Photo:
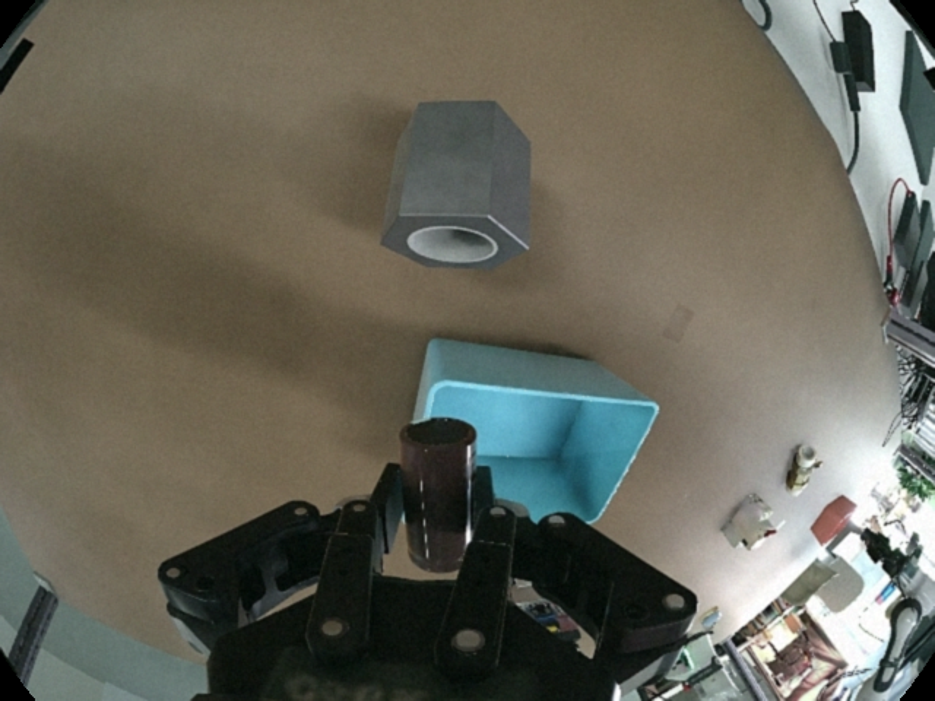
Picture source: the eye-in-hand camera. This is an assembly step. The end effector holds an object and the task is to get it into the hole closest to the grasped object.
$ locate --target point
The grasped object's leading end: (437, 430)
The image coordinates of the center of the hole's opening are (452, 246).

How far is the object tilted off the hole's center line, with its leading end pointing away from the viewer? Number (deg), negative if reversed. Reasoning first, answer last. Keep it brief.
If it were straight, the object would be seen about 95° from end-on
It's seen about 115° from end-on
Its back end leans 115 - 95 = 20° away from the viewer, so its leading end points toward the viewer
Answer: -20
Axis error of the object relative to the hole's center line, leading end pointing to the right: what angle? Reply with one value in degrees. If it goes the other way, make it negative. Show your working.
Leading end at (437, 430)
50 mm back along its center line: (440, 534)
If it were straight, that would be at (429, 555)
The difference has a component of 10.6 px to the right
At about 2.47 px/mm, that's 10.6 / 2.47 = 4.3 mm
Its back end leans asin(4.3 / 50) = 5° that way, so its leading end points to the left
Answer: -5
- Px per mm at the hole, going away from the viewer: 1.0
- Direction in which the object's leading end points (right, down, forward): [0.01, -0.98, -0.22]
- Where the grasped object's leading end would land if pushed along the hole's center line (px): (452, 250)
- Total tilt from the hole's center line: 20°
